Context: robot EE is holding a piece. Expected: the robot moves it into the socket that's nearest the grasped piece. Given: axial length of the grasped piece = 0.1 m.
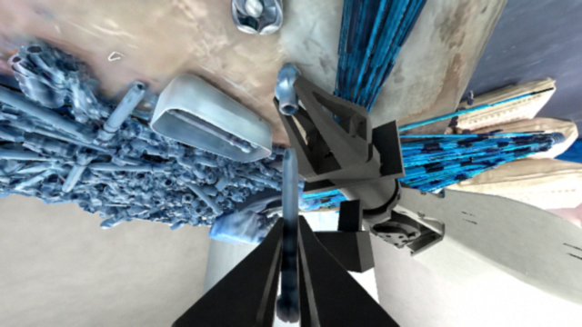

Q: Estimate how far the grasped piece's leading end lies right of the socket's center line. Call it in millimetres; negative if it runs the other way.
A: 0.4
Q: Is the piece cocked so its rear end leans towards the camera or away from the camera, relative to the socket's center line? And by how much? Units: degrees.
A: 8.2 degrees away
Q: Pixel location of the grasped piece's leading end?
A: [289, 149]
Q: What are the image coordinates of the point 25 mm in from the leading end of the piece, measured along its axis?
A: [290, 184]
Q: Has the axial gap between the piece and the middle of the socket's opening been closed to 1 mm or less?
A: No
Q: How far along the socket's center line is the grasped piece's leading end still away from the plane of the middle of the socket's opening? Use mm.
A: 34.3 mm
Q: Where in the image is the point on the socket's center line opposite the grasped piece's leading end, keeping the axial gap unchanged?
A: [289, 149]
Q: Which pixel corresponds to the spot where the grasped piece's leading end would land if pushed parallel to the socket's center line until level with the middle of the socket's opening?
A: [289, 109]
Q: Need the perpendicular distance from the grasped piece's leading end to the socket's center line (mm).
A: 0.6
